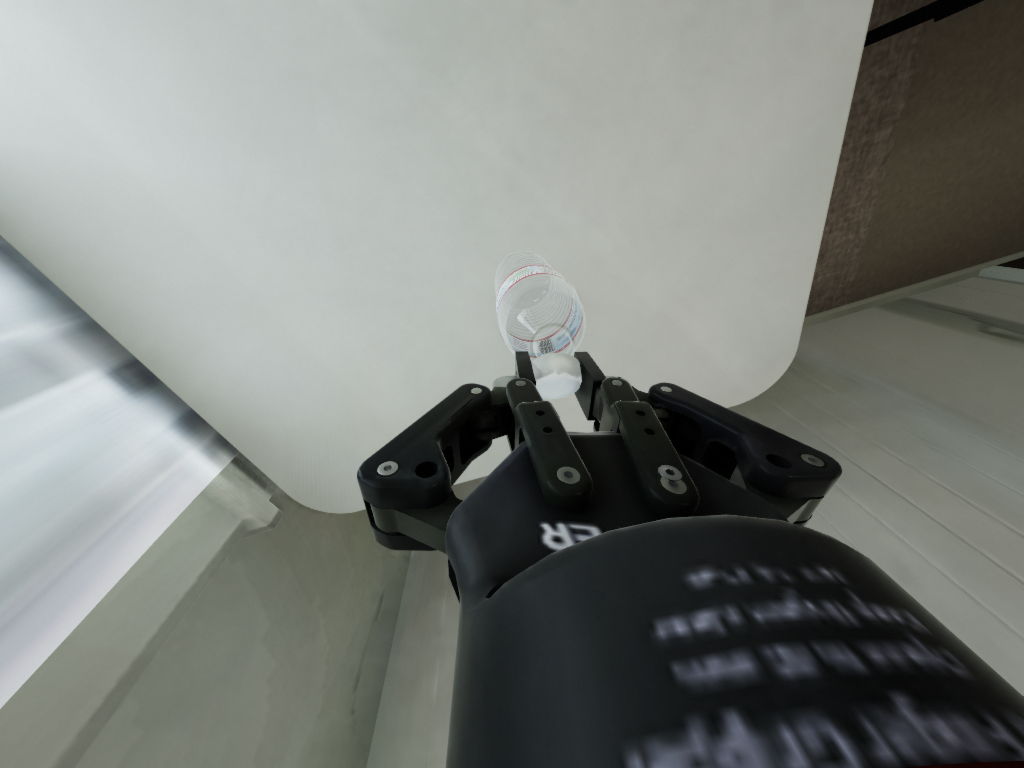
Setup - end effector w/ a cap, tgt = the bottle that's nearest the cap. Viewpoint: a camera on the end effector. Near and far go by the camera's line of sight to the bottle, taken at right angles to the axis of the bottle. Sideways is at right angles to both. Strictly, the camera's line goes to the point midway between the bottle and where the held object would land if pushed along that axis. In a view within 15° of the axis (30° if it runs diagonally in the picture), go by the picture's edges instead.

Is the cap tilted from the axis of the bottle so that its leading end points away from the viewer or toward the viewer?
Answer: toward
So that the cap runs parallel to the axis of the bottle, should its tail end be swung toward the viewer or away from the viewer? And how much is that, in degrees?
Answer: 24° toward
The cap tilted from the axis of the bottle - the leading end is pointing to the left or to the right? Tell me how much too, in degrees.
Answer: 12° right
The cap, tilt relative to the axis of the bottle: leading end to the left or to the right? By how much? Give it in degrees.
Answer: 12° right
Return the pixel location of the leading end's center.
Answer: (552, 368)
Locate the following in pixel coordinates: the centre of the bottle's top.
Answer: (555, 352)
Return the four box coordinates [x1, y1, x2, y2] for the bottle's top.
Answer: [536, 334, 574, 369]
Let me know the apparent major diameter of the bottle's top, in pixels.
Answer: 40
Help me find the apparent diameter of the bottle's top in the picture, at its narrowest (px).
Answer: 34
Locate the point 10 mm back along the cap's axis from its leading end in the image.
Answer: (555, 384)
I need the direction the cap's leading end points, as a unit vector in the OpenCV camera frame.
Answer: [-0.04, -0.84, 0.53]
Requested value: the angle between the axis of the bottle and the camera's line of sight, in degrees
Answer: 28
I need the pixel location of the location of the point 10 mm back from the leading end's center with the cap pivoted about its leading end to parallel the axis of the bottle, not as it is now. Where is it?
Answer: (556, 378)
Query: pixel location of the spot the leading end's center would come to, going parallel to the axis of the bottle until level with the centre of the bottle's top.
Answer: (547, 354)
